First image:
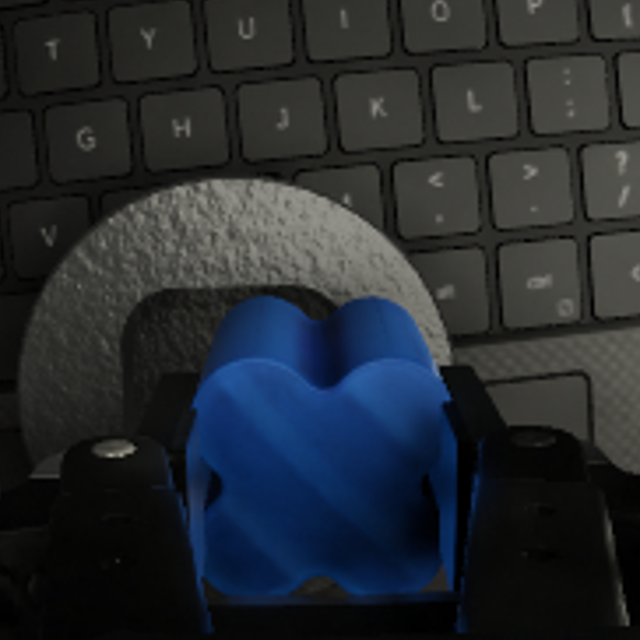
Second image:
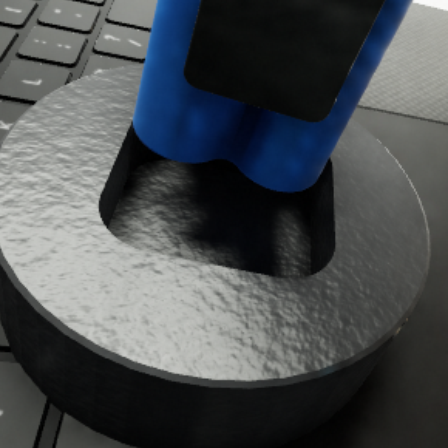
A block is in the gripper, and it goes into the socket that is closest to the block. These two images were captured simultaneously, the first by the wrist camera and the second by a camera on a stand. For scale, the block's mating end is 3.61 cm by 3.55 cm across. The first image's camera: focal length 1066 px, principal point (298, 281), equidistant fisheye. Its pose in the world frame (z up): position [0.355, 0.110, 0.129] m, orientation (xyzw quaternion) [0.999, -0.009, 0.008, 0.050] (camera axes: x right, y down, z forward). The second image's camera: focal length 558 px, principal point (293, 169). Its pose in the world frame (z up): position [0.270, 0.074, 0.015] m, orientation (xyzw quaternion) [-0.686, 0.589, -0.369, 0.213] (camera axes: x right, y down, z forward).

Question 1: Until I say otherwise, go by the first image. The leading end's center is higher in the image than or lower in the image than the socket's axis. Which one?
Higher
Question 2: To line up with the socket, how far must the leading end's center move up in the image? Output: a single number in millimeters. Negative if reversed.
-1.3
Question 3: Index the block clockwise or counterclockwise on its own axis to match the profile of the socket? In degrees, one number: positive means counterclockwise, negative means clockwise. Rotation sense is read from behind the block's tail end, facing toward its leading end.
1
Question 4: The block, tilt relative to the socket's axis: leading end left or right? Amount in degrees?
1° right
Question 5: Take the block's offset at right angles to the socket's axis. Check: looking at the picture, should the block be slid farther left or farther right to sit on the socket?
Farther left
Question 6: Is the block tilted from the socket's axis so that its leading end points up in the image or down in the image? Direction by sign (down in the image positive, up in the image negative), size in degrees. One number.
-5
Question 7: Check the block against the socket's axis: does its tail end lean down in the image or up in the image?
Down
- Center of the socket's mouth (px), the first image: (235, 400)
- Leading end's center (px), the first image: (317, 398)
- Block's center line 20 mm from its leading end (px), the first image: (319, 435)
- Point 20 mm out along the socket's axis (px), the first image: (230, 427)
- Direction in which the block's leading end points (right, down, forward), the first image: [0.00, -0.18, 0.98]
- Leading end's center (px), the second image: (235, 116)
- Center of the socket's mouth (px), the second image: (228, 179)
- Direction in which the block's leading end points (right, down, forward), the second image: [-0.33, 0.70, 0.63]
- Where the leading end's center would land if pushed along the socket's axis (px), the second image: (232, 132)
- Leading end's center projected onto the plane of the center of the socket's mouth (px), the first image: (316, 393)
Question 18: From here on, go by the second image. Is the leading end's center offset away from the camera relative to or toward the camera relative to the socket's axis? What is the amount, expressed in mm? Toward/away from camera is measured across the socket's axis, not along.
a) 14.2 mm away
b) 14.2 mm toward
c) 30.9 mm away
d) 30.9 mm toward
a
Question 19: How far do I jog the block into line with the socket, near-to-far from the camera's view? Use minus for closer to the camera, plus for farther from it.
-14.2 mm
